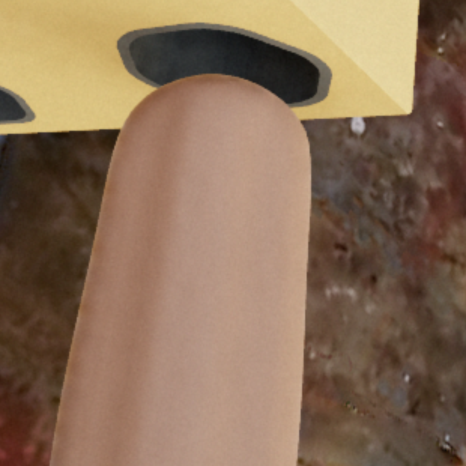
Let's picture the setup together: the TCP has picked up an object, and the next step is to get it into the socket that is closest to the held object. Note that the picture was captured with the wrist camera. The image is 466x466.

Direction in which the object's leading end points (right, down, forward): [0.08, -0.81, 0.58]
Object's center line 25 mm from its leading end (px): [203, 251]
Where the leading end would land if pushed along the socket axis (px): [226, 71]
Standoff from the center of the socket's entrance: 6 mm
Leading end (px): [220, 103]
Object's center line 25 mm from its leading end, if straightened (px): [194, 258]

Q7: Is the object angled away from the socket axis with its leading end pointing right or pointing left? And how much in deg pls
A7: 2° left
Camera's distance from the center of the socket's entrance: 13.7 cm

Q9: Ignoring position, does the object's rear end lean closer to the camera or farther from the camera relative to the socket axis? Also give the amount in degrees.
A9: 11° closer
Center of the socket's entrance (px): [224, 71]
